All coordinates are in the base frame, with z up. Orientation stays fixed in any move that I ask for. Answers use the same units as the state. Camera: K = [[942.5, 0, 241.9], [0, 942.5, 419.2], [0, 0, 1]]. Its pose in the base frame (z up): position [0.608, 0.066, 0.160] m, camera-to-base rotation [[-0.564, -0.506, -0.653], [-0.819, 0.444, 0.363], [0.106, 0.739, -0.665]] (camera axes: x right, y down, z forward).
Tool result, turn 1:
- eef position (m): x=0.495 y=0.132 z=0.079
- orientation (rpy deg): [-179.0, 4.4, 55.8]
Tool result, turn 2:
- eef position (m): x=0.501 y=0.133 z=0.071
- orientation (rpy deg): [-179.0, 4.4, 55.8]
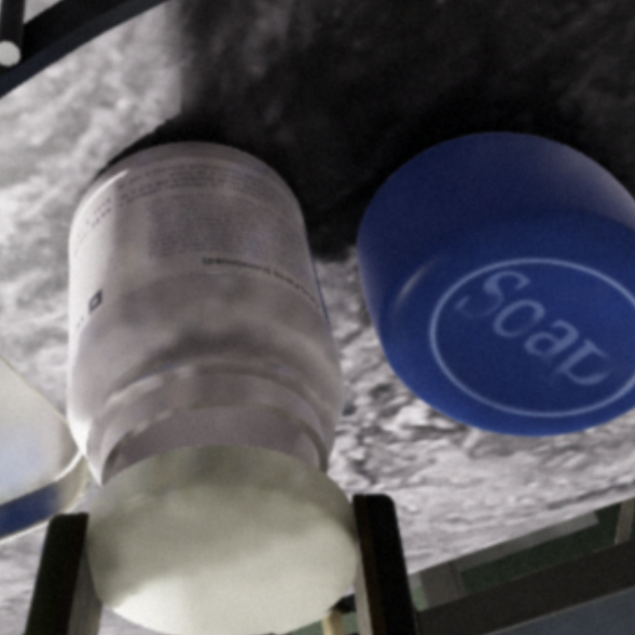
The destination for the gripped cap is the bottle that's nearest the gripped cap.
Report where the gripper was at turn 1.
x=0.495 y=0.132 z=0.079

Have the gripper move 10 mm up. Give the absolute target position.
x=0.501 y=0.133 z=0.081
